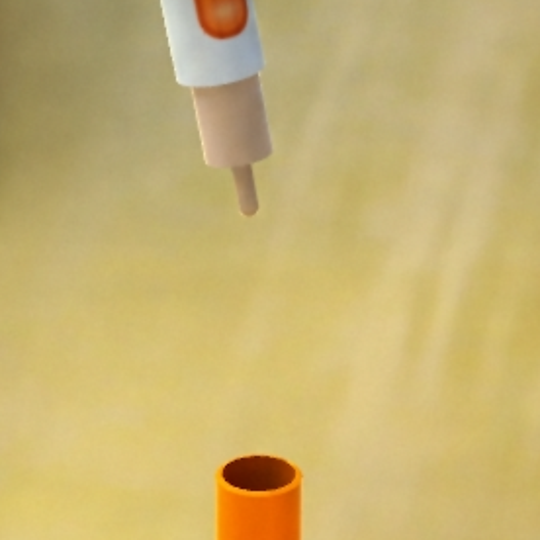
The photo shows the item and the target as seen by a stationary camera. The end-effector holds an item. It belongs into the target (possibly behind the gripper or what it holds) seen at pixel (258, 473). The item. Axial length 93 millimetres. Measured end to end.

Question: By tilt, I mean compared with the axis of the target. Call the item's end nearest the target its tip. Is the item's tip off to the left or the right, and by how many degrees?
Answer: The right, 10°
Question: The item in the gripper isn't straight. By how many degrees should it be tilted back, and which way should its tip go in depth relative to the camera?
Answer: 8°, tip away from the camera
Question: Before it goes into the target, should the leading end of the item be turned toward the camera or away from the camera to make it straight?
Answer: away
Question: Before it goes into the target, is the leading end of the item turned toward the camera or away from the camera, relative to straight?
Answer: toward
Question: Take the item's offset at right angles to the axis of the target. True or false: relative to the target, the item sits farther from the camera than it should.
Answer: False
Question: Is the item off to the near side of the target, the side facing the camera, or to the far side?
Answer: near
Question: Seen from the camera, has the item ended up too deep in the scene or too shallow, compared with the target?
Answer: Too shallow
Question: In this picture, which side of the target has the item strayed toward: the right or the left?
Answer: It has strayed toward the left.
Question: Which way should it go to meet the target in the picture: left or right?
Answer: Right
